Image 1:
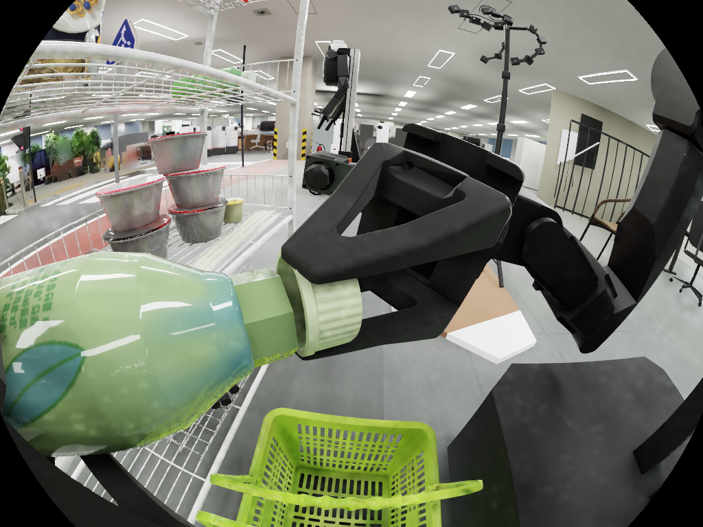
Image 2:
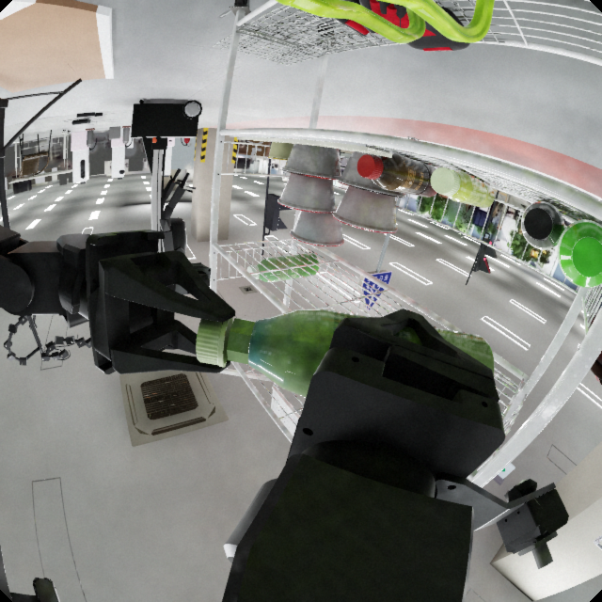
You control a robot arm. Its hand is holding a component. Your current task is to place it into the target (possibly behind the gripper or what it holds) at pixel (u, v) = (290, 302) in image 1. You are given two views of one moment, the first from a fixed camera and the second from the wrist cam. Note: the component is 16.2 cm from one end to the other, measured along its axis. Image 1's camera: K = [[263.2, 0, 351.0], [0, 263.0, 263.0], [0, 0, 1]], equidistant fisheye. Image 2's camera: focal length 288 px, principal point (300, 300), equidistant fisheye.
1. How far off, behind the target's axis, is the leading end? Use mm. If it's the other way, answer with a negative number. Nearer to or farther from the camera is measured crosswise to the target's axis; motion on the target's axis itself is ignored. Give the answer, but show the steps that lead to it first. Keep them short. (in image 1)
Image 1: leading end at (280, 312), target at (290, 302)
Image 2: leading end at (232, 338), target at (227, 340)
Let g be the gap along the axis, d the offset away from image 1's camera, and s the offset downward in image 1
s ≈ 2.1 mm
In image 1 it looks 3.4 mm out along the axis: 0.98 g + 0.22 d = 3.4
In image 2 it looks -1.7 mm across the axis (down is positive): -0.97 d - 0.24 s = -1.7
Solving: g = 3.2 mm, d = 1.2 mm
Final answer: +1.2
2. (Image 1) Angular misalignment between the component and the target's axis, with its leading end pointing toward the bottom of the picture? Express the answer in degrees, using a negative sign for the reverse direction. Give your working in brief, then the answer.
Leading end at (280, 312)
50 mm back along its center line: (117, 350)
If it were straight, that would be at (119, 340)
The difference has a component of 8.9 px toward the bottom of the picture
At about 3.65 px/mm, that's 8.9 / 3.65 = 2.4 mm
Its back end leans asin(2.4 / 50) = 3° that way, so its leading end points toward the top of the picture
Final answer: -3
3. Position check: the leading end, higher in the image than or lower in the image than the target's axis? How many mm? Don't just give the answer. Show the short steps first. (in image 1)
Leading end at (280, 312), target at (290, 302)
Gap along the axis ≈ 3.2 mm
Pushed straight in, it lands at (290, 310)
Its miss has a component of 7.3 px toward the bottom of the picture
Scale that way ≈ 3.41 px/mm
Offset = 7.3 / 3.41 = 2.1 mm
Final answer: Lower, 2.1 mm
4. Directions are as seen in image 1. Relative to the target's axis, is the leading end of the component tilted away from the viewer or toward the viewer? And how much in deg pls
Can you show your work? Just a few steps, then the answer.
If it were straight, the component would be seen about 80° from end-on
It's seen about 76° from end-on
Its back end leans 80 - 76 = 4° toward the viewer, so its leading end points away from the viewer
Final answer: Away, 4 deg
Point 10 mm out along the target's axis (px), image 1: (256, 309)
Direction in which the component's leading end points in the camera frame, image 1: [0.84, -0.18, 0.52]
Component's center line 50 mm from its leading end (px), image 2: (316, 353)
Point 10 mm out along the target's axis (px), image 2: (244, 343)
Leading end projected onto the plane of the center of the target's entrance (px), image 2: (227, 337)
